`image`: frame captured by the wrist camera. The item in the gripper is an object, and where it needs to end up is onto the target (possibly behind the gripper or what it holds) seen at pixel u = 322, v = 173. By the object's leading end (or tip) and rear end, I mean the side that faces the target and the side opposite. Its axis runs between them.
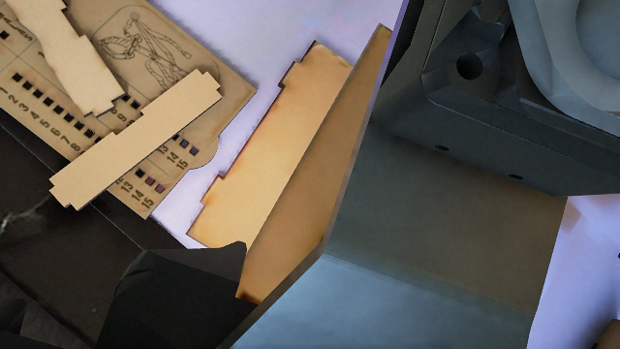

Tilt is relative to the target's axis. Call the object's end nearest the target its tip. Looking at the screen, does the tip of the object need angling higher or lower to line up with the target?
Higher
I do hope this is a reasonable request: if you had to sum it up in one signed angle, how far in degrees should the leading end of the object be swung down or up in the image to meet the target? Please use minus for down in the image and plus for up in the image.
+4.9°
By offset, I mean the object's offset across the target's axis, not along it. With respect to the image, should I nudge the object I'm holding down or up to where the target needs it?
up
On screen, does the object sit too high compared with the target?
No
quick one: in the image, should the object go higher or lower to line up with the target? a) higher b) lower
a
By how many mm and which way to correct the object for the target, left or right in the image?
10.1 mm right
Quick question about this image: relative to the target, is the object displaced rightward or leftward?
It's displaced leftward.
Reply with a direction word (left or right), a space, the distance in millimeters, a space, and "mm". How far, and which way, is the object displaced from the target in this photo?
left 10.1 mm
